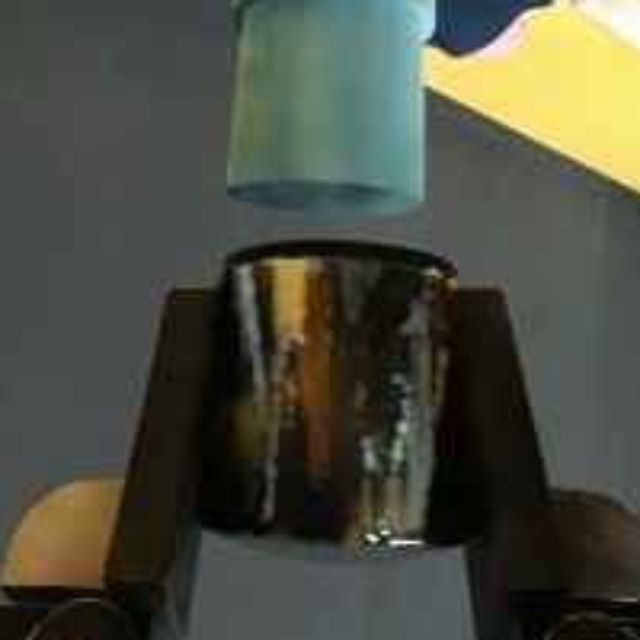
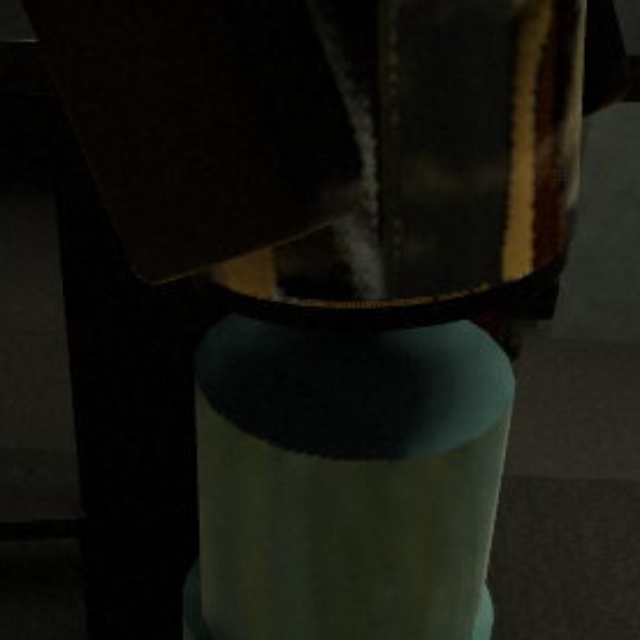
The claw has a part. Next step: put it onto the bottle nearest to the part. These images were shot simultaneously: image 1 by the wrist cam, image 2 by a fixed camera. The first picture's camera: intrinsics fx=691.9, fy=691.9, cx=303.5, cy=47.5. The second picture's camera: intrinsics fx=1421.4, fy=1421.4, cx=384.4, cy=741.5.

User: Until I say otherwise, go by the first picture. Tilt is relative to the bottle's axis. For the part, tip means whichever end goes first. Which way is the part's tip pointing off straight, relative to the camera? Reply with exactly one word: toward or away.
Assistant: away
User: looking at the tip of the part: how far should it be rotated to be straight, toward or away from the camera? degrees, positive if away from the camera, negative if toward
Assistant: -10°
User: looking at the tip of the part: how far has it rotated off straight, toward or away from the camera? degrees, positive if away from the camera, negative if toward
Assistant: +10°
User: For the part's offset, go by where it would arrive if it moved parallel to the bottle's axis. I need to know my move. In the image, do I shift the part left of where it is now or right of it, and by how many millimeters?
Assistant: Left of it, 3 mm
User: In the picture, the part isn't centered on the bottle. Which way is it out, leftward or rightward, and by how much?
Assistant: Rightward, 3 mm
